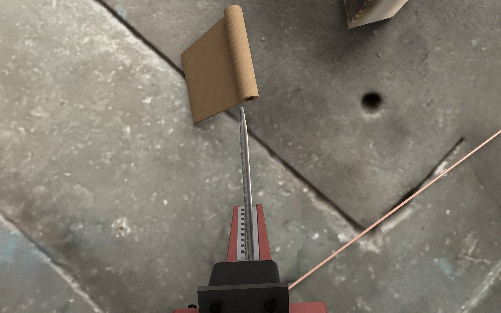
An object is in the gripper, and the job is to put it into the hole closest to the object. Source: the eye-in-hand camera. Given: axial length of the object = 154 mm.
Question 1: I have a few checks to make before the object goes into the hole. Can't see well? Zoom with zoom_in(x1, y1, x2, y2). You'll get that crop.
zoom_in(190, 80, 290, 180)
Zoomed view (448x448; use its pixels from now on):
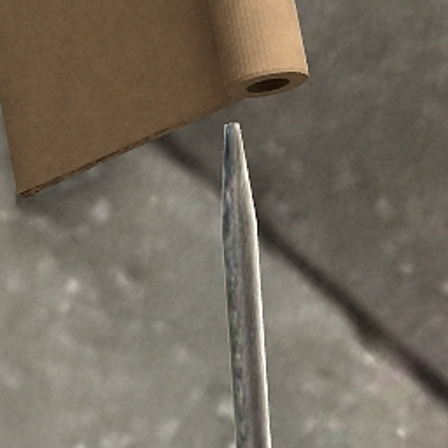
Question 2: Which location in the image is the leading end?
(232,124)
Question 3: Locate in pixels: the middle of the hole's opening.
(267,85)
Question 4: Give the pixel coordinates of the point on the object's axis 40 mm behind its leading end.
(250,396)
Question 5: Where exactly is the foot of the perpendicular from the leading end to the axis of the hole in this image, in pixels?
(273,115)
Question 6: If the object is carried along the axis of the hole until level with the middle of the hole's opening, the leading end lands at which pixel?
(226,93)
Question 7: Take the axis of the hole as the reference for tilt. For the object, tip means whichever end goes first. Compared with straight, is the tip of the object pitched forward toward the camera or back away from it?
The tip is pitched forward toward the camera.
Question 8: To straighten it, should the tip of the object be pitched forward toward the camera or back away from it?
The tip should be pitched back away from the camera.
